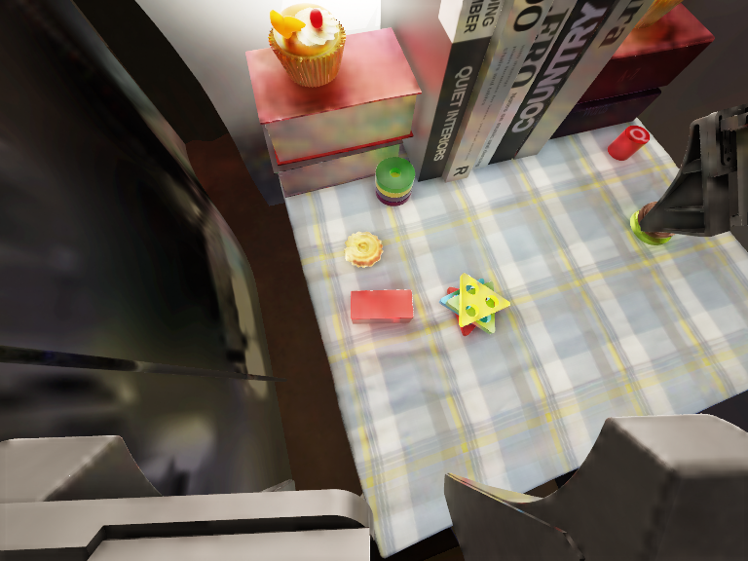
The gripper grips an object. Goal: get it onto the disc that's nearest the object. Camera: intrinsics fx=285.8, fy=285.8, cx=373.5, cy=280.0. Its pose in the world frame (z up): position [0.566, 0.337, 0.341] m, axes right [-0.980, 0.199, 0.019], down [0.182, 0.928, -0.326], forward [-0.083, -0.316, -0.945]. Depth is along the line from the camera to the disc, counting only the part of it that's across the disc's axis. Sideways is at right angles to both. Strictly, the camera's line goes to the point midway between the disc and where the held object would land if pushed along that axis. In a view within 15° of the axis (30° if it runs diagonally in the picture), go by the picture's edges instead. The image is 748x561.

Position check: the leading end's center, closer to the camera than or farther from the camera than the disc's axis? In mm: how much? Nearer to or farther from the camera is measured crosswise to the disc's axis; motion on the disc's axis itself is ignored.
Farther, 2 mm
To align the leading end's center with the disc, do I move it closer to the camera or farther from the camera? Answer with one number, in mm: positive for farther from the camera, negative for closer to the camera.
-2
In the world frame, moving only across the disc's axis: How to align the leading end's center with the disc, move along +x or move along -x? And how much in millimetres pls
+x, 1 mm
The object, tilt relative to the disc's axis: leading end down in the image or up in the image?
Up
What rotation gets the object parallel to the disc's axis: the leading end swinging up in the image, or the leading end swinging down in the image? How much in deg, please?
Down, 8°
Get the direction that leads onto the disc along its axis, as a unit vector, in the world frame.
[0.00, 0.00, -1.00]
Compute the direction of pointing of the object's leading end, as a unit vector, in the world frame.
[0.00, -0.14, -0.99]
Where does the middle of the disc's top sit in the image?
[653, 225]
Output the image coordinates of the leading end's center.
[656, 220]
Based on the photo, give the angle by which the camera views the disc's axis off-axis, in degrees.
52°
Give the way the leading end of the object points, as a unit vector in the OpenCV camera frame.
[-0.04, 0.19, 0.98]
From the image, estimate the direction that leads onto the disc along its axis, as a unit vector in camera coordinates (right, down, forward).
[-0.02, 0.33, 0.95]
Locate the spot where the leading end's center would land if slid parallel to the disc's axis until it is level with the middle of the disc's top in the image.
[653, 222]
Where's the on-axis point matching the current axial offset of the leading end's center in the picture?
[657, 223]
